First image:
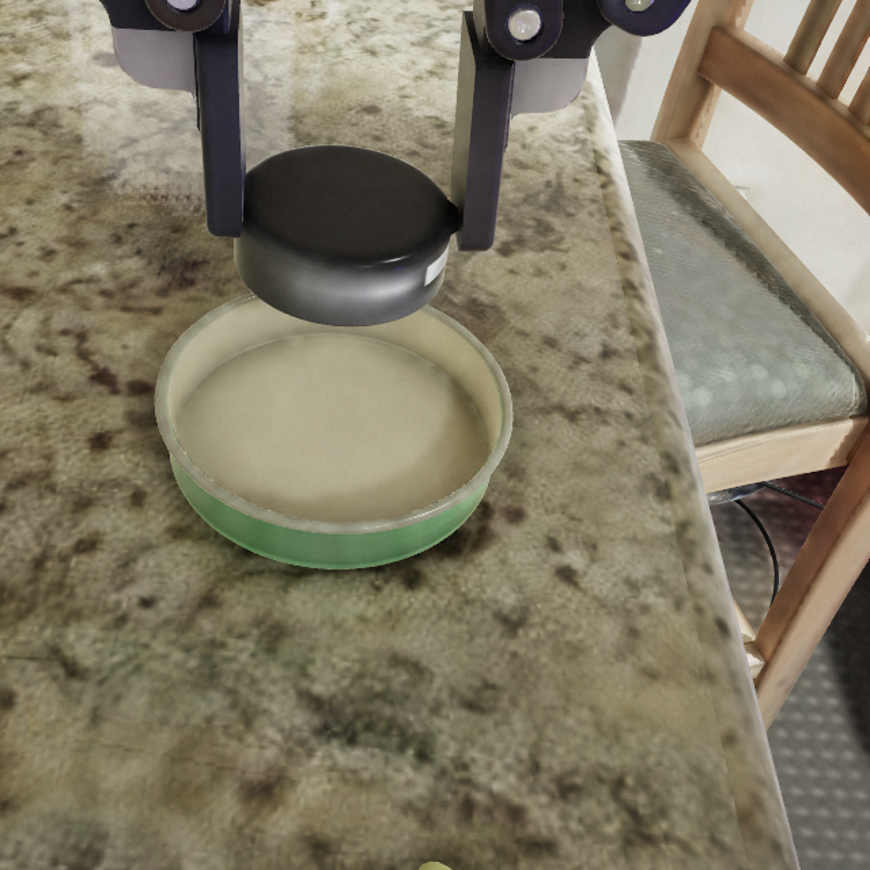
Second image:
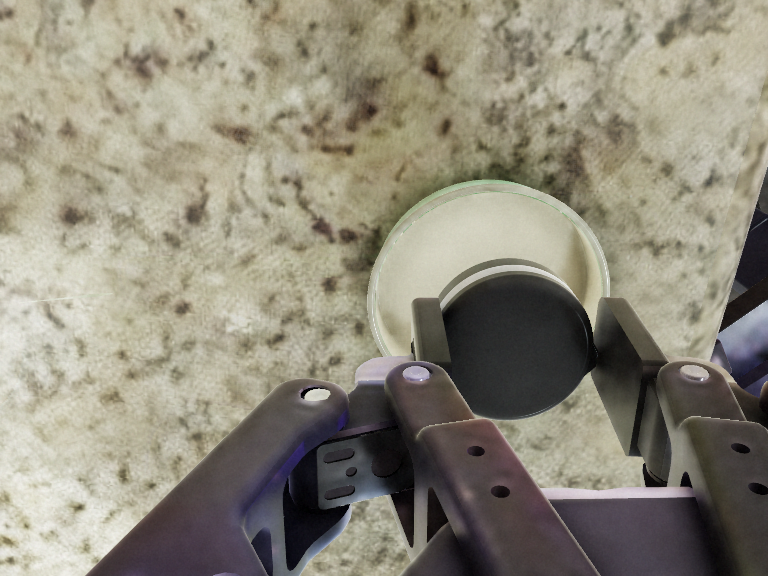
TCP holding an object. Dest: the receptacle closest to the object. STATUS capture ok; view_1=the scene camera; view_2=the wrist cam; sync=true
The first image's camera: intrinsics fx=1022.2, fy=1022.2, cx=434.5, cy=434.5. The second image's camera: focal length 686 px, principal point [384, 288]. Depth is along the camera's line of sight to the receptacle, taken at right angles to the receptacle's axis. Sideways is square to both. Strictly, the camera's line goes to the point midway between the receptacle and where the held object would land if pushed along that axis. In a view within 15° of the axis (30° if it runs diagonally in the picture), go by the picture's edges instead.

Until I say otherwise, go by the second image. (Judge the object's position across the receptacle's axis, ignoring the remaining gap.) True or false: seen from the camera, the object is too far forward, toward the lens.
True
